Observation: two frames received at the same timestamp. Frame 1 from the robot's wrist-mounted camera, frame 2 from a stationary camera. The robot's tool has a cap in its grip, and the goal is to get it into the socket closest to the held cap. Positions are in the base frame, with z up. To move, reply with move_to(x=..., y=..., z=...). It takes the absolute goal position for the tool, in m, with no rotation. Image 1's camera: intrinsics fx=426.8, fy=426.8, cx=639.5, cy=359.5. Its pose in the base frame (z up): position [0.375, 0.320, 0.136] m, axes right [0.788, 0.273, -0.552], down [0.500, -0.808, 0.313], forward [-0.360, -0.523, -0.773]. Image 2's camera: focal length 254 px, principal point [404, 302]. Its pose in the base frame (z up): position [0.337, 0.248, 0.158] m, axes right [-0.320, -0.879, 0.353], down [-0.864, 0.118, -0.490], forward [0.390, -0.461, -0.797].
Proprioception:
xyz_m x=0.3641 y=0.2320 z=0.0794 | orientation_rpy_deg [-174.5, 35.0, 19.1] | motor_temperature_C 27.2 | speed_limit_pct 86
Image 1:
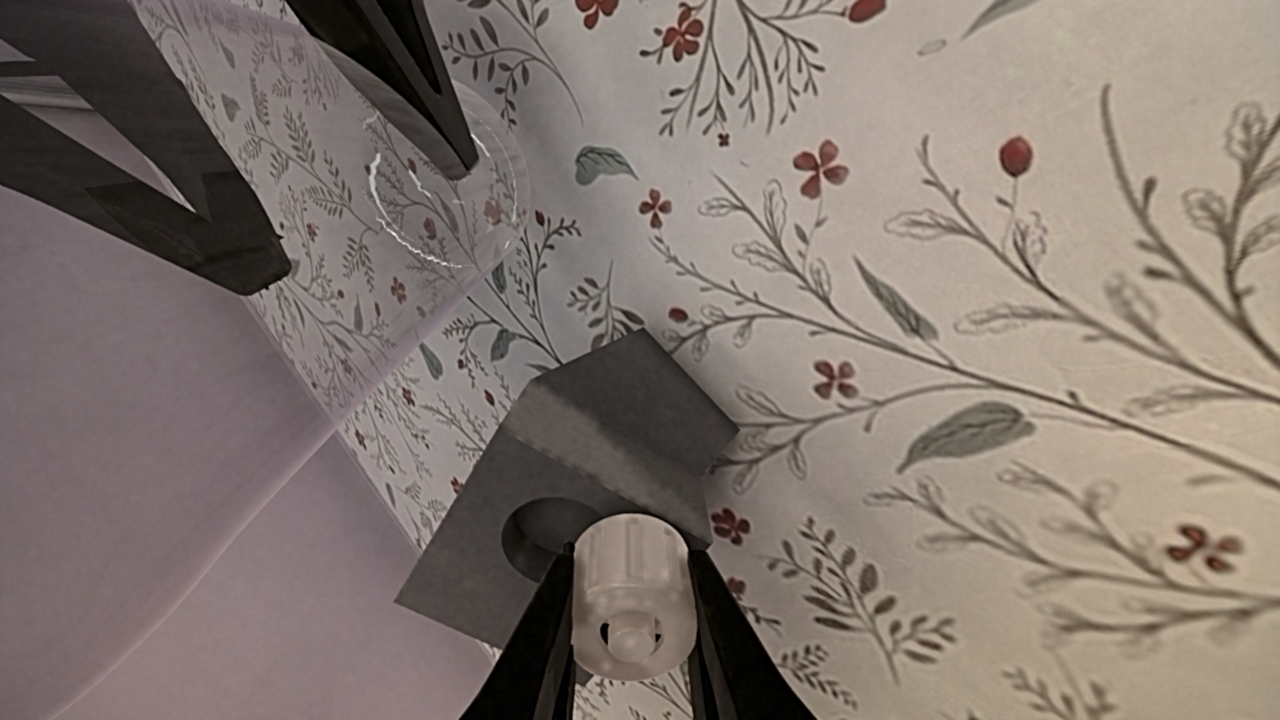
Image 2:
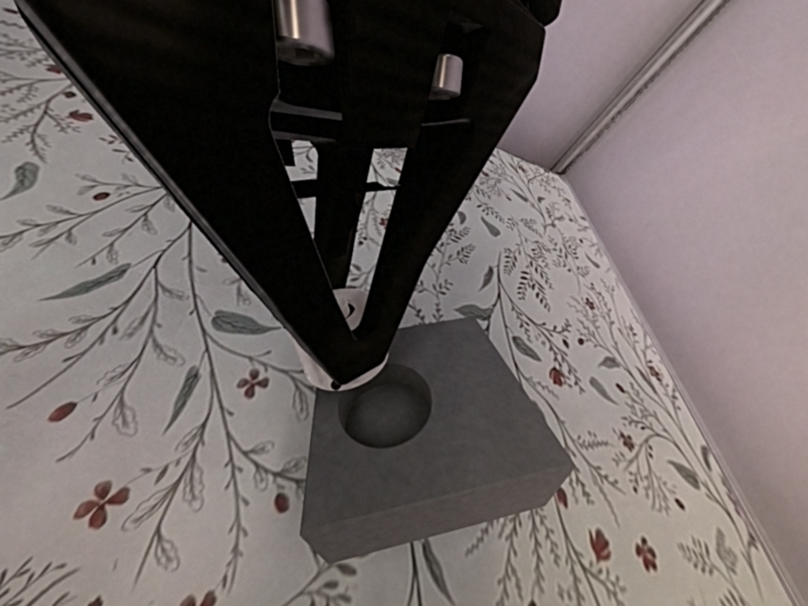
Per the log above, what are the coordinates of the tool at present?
x=0.3641 y=0.2320 z=0.0794
